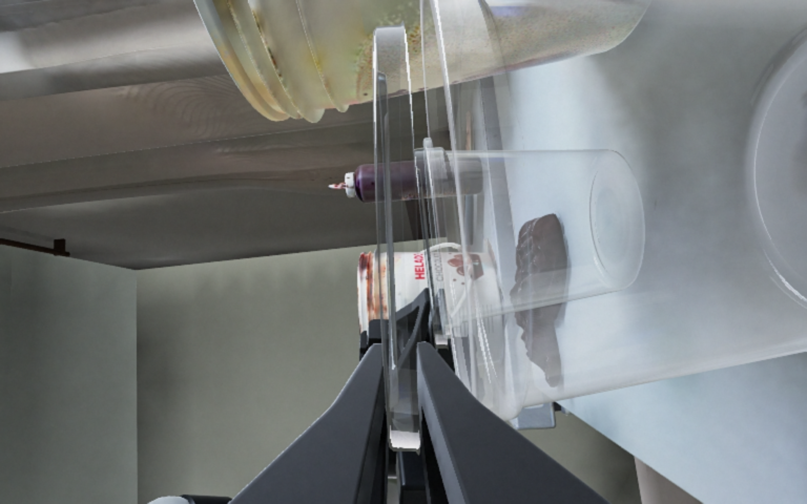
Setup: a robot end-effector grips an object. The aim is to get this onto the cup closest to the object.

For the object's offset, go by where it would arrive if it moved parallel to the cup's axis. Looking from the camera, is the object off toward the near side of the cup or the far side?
Far side
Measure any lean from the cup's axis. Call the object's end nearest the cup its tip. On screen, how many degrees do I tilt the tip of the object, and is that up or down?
4.1°, up
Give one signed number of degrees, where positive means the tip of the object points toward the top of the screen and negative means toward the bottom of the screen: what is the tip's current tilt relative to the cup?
-4.1
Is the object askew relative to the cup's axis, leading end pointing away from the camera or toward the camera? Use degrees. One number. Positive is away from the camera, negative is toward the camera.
3.5
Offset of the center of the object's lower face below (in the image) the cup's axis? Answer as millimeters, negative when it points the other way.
6.2
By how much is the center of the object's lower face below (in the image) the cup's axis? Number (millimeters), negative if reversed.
6.2
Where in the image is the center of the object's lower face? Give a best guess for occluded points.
(407, 240)
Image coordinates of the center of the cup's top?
(442, 215)
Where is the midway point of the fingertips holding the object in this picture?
(401, 362)
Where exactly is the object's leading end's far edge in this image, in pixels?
(403, 237)
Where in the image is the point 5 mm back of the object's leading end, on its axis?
(392, 240)
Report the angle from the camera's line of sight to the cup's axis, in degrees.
87.4 deg
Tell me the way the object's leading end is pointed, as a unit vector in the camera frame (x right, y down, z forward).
[1.00, -0.04, 0.02]
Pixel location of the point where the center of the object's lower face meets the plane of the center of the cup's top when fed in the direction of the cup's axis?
(441, 236)
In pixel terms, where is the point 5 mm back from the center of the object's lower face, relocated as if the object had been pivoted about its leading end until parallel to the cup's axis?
(392, 242)
